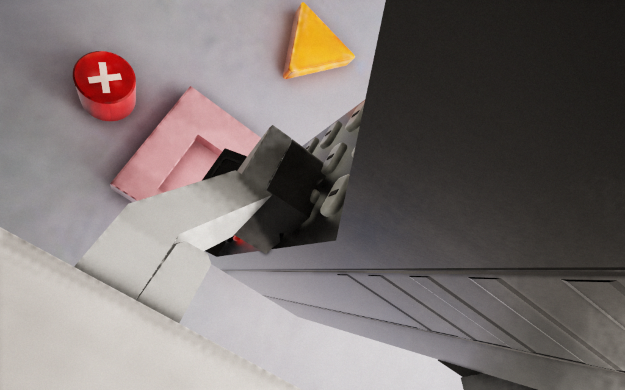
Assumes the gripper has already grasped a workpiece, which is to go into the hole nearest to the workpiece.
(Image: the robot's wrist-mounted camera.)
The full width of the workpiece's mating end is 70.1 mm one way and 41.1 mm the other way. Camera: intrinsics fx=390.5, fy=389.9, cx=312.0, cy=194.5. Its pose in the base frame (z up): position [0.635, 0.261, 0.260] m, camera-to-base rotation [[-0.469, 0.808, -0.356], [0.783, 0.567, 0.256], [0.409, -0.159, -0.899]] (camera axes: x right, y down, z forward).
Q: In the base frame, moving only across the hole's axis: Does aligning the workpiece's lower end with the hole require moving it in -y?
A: Yes
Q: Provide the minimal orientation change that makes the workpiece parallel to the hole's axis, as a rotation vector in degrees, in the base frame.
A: [-1, 0, 0]
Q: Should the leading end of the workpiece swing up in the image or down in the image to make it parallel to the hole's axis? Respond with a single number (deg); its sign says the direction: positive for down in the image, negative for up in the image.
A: -1
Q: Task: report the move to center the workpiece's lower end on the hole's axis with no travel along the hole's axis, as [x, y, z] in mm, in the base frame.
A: [-27.1, -17.2, 0.0]
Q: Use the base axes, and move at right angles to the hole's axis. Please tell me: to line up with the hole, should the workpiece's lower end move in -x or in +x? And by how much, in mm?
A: -x, 27.1 mm
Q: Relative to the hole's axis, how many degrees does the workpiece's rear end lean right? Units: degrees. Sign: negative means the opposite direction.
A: -1
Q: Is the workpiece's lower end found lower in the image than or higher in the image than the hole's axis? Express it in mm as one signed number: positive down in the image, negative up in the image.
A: 32.0
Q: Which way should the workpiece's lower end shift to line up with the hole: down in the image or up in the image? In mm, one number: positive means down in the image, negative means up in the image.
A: -32.0
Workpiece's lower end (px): [258, 239]
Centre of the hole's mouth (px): [227, 194]
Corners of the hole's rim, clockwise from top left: [198, 134], [289, 198], [256, 253], [156, 188]
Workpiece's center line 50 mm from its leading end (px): [297, 228]
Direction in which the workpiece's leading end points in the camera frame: [-0.39, 0.17, 0.90]
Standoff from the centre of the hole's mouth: 68.7 mm
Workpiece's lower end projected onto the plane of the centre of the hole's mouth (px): [226, 245]
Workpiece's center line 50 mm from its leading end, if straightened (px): [300, 230]
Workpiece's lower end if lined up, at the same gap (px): [258, 170]
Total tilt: 1°
